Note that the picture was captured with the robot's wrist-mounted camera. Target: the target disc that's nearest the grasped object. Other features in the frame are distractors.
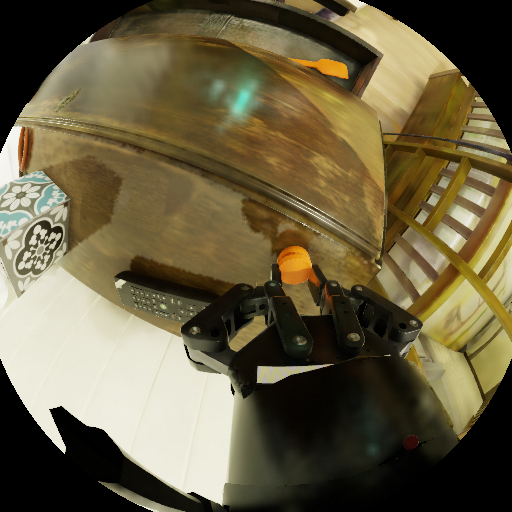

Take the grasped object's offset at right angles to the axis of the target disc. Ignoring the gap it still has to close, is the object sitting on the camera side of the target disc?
Yes

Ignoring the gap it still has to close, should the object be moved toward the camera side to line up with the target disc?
No

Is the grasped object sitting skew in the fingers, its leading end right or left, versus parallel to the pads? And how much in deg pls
Can't tell exactly from this view: somewhere between 13.0 deg left and 18.0 deg right. A closer look or another angle would help.

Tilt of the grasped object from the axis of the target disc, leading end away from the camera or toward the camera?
Toward

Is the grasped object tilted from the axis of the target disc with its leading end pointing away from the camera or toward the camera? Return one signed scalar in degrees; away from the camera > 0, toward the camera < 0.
-8.4
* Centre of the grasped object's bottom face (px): [294, 267]
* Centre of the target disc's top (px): [293, 266]
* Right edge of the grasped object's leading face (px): [311, 264]
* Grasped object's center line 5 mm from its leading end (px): [294, 271]
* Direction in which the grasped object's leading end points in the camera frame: [0.05, -0.64, 0.77]
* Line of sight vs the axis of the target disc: 35.0 deg
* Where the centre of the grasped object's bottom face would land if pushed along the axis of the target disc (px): [293, 262]
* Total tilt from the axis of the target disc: 8.4 deg
